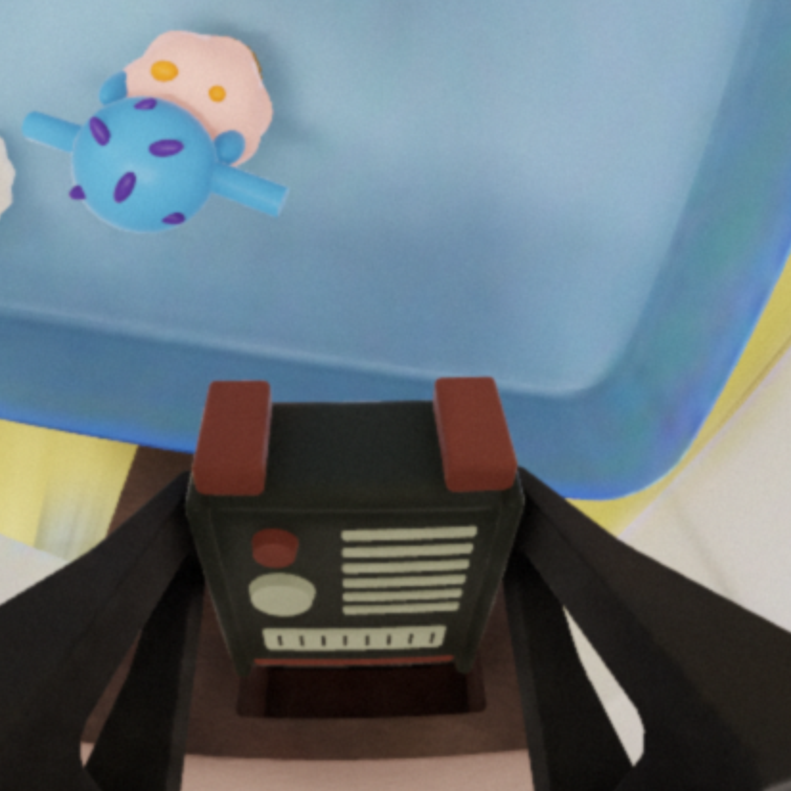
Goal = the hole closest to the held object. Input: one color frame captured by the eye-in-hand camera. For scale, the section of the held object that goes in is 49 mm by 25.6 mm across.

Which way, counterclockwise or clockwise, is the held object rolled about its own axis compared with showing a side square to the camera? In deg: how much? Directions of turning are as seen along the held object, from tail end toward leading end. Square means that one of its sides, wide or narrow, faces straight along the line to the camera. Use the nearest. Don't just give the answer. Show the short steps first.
Across its leading end, its midline runs from (242, 629) to (462, 625)
Square to the camera, that would run from (242, 626) to (463, 627)
So it's rolled about 1° counterclockwise
Final answer: Counterclockwise, 1°
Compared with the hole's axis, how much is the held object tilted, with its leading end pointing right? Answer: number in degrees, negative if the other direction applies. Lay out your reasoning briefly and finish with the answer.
Leading end at (352, 629)
50 mm back along its center line: (353, 482)
If it were straight, that would be at (335, 467)
The difference has a component of 16.9 px right
At about 6.14 px/mm, that's 16.9 / 6.14 = 2.8 mm
Its tail end leans asin(2.8 / 50) = 3° that way, so its leading end points left
Final answer: -3
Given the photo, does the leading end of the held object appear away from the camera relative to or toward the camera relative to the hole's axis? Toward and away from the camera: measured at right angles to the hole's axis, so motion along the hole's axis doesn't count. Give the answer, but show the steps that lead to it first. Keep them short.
Leading end at (352, 629), hole at (360, 660)
Gap along the axis ≈ 4.0 mm
Pushed straight in, it lands at (353, 639)
Its miss has a component of 22.2 px away from the camera
Scale that way ≈ 3.8 px/mm
Offset = 22.2 / 3.8 = 5.8 mm
Final answer: Away
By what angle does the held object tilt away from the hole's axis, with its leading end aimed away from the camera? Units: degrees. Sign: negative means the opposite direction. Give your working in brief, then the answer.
Leading end at (352, 629)
50 mm back along its center line: (353, 482)
If it were straight, that would be at (335, 467)
The difference has a component of 15.3 px toward the camera
At about 4.27 px/mm, that's 15.3 / 4.27 = 3.6 mm
Its tail end leans asin(3.6 / 50) = 4° that way, so its leading end points away from the camera
Final answer: +4
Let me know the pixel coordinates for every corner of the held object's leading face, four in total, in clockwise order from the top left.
(246, 582), (456, 579), (469, 675), (237, 679)
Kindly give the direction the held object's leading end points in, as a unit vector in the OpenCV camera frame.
[0.02, 0.80, 0.59]
